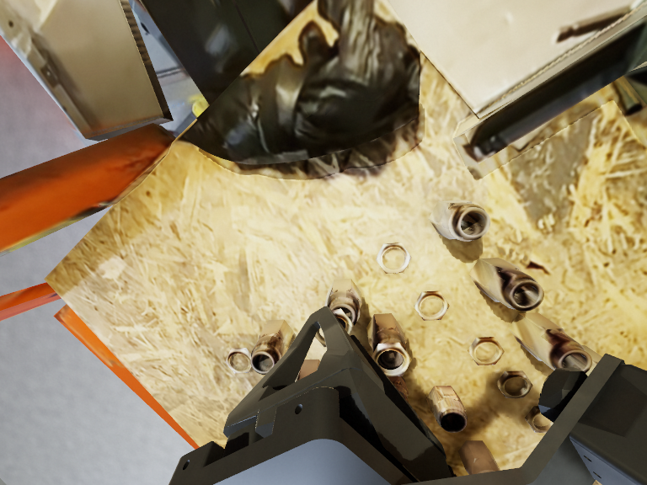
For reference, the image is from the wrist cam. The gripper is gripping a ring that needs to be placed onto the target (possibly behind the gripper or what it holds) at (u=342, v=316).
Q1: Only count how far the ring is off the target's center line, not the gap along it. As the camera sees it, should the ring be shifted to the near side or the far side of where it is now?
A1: the near side
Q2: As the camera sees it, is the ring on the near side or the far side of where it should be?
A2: the far side
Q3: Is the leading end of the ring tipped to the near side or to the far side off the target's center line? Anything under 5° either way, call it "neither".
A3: neither
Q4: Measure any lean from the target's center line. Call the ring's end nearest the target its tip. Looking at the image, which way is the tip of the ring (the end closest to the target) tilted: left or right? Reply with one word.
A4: left
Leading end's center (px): (332, 326)
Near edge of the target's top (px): (343, 303)
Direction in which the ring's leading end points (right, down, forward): [-0.19, -0.25, 0.95]
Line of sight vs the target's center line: 28°
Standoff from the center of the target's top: 9.2 mm
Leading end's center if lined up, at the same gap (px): (342, 323)
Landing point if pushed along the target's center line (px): (333, 320)
